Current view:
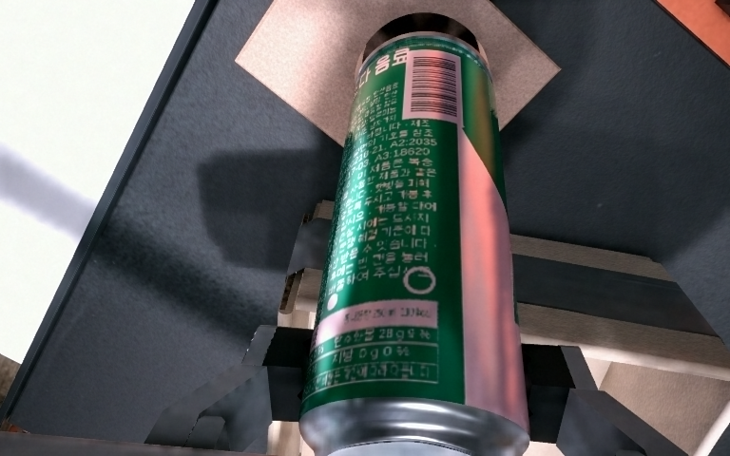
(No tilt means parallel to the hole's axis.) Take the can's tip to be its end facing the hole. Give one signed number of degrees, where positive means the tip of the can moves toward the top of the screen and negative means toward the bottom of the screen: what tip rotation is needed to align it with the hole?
-24
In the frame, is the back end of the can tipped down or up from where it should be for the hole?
down
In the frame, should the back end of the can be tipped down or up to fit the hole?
up
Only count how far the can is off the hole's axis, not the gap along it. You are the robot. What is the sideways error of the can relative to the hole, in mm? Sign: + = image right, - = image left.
+0.7 mm
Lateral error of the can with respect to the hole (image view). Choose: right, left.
Right
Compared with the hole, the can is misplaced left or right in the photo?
Right
